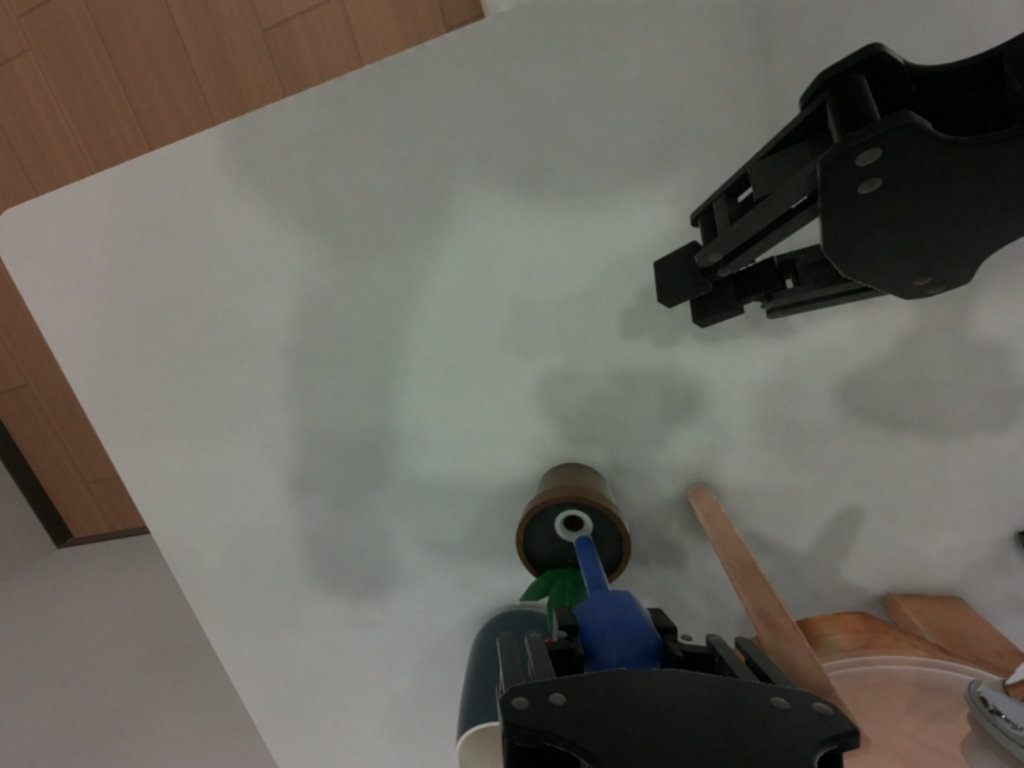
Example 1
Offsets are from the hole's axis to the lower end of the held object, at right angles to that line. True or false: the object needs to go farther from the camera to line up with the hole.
False
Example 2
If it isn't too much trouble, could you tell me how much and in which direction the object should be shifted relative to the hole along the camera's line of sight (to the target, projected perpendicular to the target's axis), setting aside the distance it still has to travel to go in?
4.3 mm toward the camera
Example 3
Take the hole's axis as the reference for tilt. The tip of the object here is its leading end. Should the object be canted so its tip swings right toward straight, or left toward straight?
Right
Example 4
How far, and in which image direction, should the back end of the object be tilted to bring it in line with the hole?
10° to the left
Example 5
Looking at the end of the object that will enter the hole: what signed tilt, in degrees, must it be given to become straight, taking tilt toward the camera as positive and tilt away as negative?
6°
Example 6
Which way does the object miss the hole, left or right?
right
